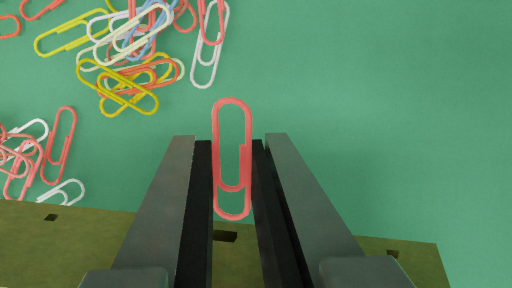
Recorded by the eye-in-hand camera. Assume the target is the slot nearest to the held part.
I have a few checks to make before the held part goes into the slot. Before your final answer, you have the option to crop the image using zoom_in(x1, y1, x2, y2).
zoom_in(130, 58, 360, 288)
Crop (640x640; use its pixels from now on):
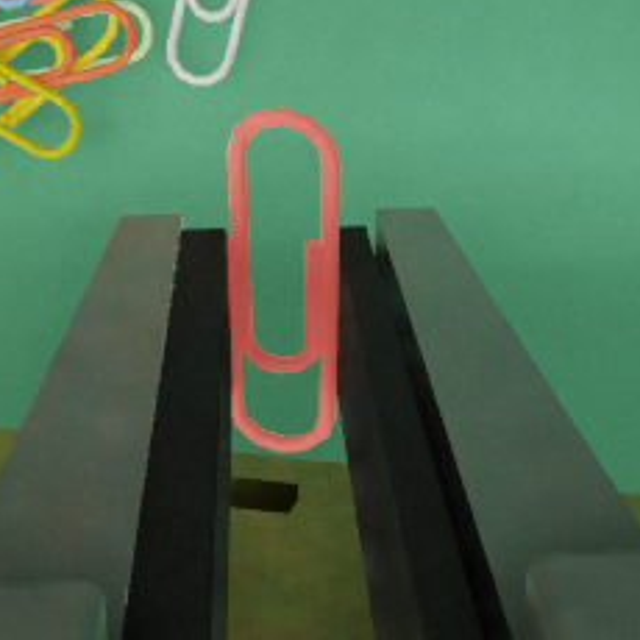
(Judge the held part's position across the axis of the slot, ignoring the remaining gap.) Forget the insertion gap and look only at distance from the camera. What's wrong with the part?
Too close to the camera.
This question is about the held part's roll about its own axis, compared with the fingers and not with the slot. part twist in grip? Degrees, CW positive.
+15°
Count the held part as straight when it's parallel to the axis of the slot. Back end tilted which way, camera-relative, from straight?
Toward the camera.
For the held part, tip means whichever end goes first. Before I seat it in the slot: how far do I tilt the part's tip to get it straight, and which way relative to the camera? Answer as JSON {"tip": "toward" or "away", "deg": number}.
{"tip": "toward", "deg": 5}
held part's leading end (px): (282, 450)
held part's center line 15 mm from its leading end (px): (278, 279)
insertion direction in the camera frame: [-0.01, 0.90, 0.44]
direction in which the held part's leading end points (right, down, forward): [-0.02, 0.85, 0.52]
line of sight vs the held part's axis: 48°
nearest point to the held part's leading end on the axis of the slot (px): (227, 428)
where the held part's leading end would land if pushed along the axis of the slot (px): (283, 514)
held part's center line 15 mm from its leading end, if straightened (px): (278, 269)
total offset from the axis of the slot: 5.0 mm
